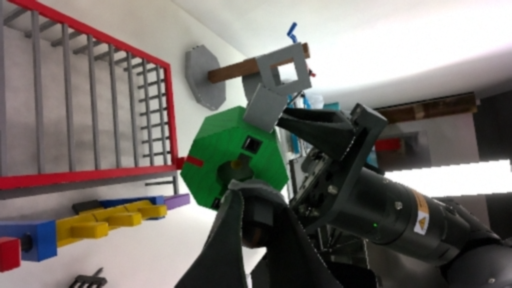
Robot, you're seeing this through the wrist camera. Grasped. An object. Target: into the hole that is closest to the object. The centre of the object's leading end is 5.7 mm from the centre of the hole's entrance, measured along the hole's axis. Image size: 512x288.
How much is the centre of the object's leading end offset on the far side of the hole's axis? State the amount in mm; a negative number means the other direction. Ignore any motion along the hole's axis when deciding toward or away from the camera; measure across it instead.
5.5

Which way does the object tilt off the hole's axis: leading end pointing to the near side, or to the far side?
near side

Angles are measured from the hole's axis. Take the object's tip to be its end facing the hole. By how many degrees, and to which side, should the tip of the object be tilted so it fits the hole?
3° to the left

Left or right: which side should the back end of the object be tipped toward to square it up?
Right

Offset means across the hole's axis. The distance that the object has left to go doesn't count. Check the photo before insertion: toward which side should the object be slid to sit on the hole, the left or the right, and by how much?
The left, 13.8 mm

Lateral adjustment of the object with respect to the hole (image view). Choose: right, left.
Left
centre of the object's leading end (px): [255, 190]
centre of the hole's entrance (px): [235, 176]
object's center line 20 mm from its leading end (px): [253, 216]
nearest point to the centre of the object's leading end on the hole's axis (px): [234, 182]
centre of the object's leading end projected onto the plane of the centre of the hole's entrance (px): [255, 184]
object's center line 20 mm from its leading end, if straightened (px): [255, 212]
